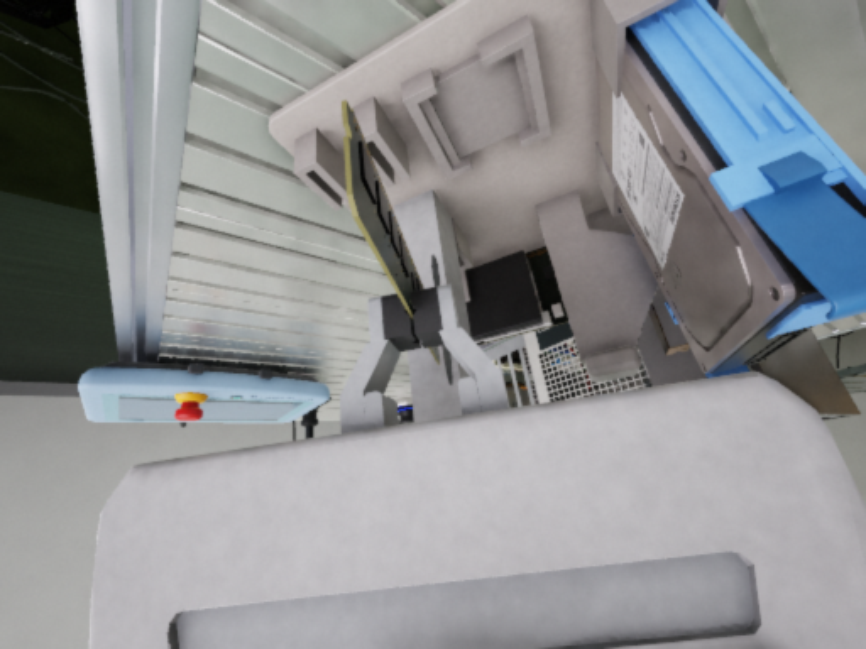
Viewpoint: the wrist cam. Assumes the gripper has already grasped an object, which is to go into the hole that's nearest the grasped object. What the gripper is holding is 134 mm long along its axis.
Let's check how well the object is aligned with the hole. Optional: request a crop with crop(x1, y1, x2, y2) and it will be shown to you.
crop(290, 210, 540, 460)
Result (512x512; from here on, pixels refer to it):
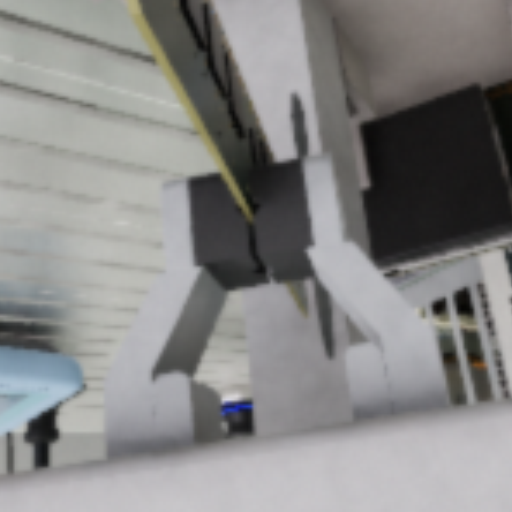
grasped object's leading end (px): [300, 264]
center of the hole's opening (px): [322, 299]
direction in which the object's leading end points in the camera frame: [0.15, 0.34, 0.93]
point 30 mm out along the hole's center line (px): [274, 269]
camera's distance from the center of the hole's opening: 20.3 cm
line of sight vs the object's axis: 19.2°
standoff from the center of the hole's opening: 7 mm
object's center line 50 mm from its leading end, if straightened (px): [203, 197]
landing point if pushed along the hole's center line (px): [311, 272]

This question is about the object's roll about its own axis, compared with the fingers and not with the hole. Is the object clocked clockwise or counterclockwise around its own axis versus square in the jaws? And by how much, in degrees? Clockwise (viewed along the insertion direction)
0.0°

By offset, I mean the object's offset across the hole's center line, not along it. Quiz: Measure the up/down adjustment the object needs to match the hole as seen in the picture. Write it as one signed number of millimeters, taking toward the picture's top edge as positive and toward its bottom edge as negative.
-8 mm

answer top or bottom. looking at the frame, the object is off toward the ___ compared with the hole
top

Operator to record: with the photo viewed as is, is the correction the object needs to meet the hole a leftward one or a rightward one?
Rightward

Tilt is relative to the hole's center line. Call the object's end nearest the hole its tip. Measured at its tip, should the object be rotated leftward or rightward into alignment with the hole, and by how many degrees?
Rightward, 16.1°

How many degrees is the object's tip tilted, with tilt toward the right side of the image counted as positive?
-16.1°
